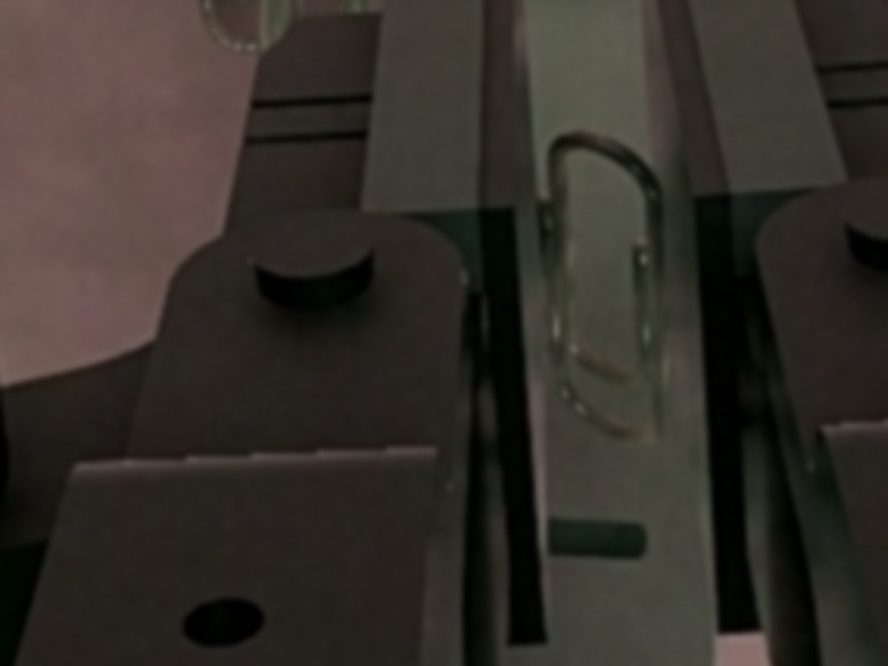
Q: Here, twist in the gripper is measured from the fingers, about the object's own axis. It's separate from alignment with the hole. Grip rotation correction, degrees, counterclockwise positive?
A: +31°

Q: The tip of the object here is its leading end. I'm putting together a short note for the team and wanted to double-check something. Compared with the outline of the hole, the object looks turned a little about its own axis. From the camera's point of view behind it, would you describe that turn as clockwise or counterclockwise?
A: Clockwise

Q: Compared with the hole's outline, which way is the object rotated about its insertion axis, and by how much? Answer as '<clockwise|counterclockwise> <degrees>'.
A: clockwise 25

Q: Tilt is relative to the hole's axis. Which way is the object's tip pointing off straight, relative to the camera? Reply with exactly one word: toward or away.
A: away

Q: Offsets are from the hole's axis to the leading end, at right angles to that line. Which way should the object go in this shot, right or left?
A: It should go left.
